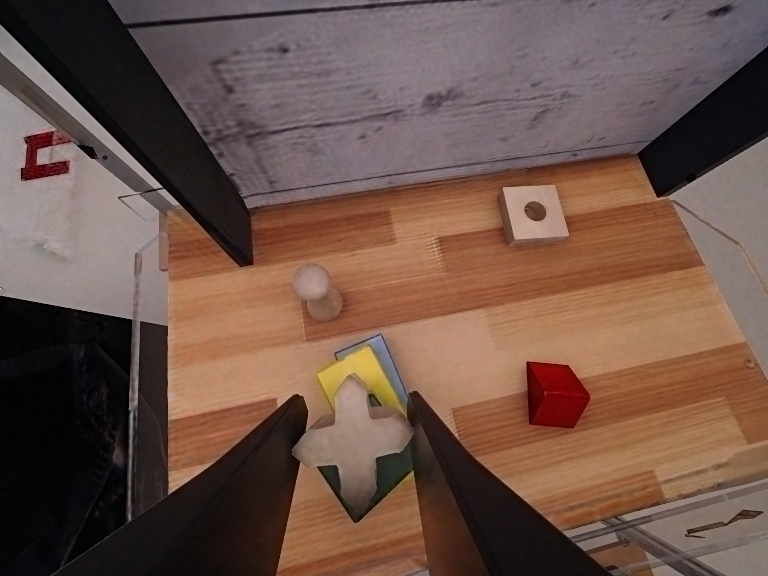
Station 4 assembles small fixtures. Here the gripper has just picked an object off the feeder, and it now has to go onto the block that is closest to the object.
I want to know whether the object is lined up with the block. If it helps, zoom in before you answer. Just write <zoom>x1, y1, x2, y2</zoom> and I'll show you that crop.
<zoom>150, 226, 500, 576</zoom>
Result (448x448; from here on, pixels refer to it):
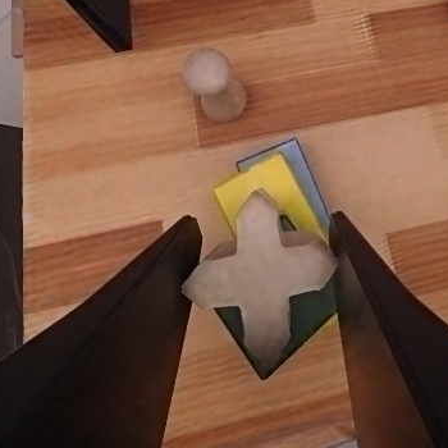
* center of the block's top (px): (274, 293)
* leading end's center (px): (266, 252)
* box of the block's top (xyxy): [196, 212, 350, 385]
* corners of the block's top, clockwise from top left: (196, 285), (284, 212), (350, 301), (262, 385)
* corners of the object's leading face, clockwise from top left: (260, 186), (329, 241), (272, 324), (202, 264)
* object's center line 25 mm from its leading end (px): (261, 275)
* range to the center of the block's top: 11.6 cm
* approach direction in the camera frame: [-0.05, 0.28, 0.96]
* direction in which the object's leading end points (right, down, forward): [-0.04, 0.25, 0.97]
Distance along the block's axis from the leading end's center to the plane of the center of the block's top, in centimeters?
Unclear from nearly end-on: roughly 0.00 to 0.50 cm. A look from the side would settle it.
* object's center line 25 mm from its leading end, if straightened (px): (262, 271)
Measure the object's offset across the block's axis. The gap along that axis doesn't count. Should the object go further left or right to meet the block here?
right
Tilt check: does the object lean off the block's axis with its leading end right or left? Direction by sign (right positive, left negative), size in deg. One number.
0.5
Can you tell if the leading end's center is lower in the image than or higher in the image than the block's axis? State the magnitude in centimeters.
higher, 1.02 cm
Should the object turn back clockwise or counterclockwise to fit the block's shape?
clockwise
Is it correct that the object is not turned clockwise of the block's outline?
Yes
